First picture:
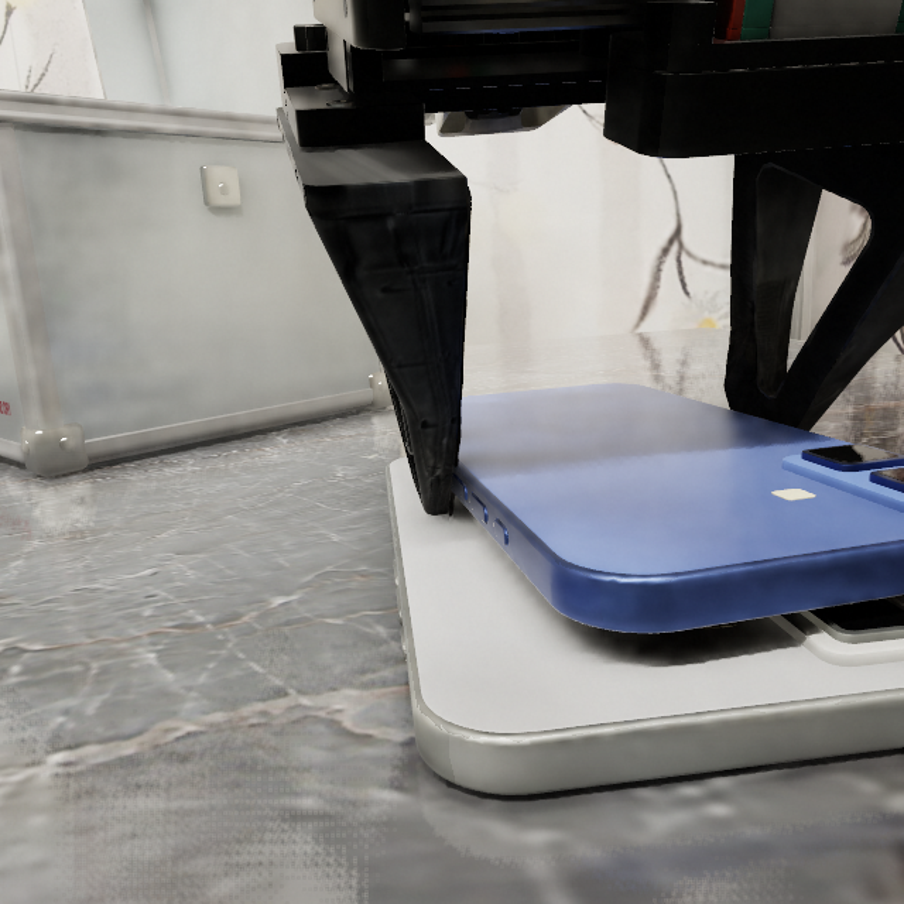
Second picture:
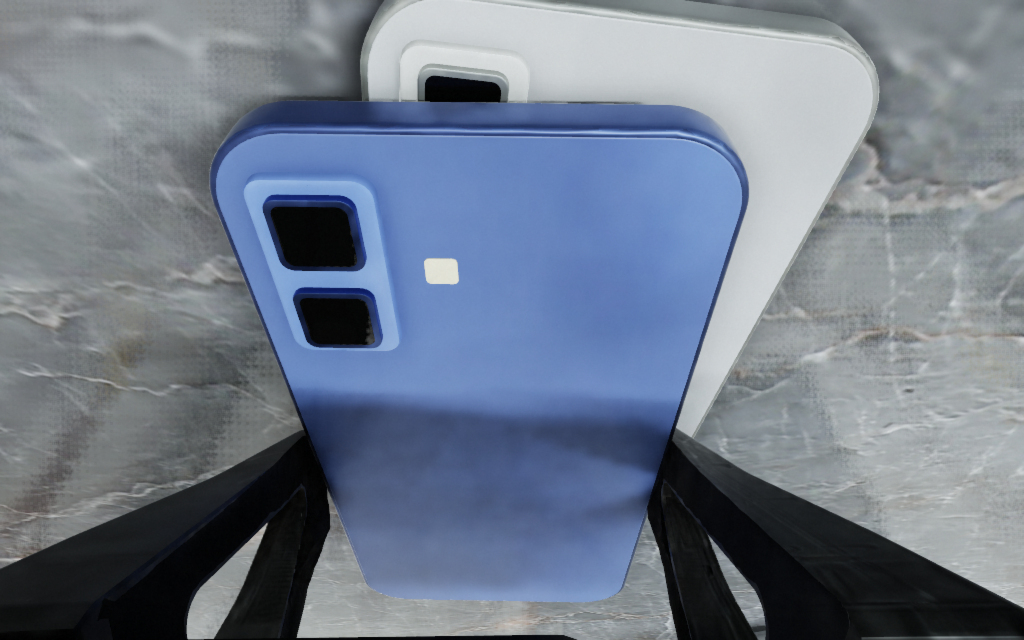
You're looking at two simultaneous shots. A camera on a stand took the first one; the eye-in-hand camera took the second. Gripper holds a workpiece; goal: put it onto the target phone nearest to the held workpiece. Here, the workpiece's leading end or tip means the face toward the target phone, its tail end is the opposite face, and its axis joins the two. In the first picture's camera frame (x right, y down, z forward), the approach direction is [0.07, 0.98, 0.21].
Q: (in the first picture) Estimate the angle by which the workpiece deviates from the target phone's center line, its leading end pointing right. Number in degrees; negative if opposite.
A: 0
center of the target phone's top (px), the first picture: (576, 518)
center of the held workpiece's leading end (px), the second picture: (490, 431)
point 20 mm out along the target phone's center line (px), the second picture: (555, 468)

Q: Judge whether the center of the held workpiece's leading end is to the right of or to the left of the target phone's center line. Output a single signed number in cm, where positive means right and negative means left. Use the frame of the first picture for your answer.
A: 0.8
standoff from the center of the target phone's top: 0.6 cm

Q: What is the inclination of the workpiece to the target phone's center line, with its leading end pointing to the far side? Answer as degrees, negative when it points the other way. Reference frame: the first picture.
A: 0
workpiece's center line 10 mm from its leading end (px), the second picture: (488, 473)
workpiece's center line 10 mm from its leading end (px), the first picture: (616, 424)

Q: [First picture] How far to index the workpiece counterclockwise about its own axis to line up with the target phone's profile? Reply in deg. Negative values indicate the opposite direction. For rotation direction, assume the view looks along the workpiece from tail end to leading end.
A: -6
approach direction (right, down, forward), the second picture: [0.01, -0.71, 0.70]
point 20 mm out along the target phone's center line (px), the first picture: (572, 417)
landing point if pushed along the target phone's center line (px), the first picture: (618, 499)
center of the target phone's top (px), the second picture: (551, 383)
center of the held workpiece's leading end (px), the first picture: (617, 471)

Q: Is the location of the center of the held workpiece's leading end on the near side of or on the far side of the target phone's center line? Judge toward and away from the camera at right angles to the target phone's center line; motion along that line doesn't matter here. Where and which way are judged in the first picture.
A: far side

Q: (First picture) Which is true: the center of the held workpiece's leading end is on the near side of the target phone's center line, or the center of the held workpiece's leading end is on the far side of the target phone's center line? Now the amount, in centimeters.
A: far side, 1.3 cm
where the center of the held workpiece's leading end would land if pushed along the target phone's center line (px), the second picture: (491, 409)
